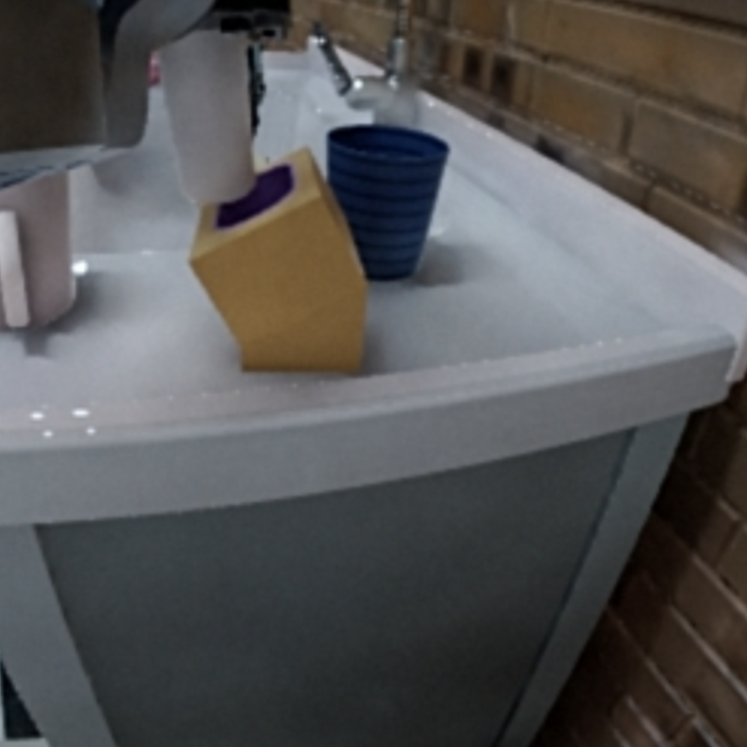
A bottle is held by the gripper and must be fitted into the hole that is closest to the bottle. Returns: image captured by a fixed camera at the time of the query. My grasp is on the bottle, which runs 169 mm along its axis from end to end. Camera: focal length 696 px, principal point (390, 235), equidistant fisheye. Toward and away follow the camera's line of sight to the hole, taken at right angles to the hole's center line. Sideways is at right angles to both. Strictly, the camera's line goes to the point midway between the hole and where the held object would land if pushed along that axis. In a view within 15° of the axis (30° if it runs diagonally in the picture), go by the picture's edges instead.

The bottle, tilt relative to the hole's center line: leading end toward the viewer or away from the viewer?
Away

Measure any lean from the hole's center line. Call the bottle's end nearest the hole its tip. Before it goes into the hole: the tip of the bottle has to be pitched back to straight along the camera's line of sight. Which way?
Toward the lens

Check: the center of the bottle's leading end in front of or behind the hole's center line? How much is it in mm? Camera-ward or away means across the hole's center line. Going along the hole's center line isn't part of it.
Unclear from this view: probably between 4.0 mm behind and 31.0 mm behind. I'd look again from closer, or from another side.

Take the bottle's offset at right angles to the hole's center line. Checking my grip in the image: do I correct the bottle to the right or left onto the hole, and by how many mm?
Right, 12.8 mm

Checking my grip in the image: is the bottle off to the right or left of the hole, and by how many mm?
Left, 12.8 mm
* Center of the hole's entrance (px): (255, 194)
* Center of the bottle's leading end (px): (219, 177)
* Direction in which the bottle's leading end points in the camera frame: [0.01, 0.85, 0.53]
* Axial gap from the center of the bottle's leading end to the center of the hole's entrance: 15.8 mm
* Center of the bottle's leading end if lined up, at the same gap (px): (241, 169)
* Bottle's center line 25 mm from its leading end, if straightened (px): (197, 138)
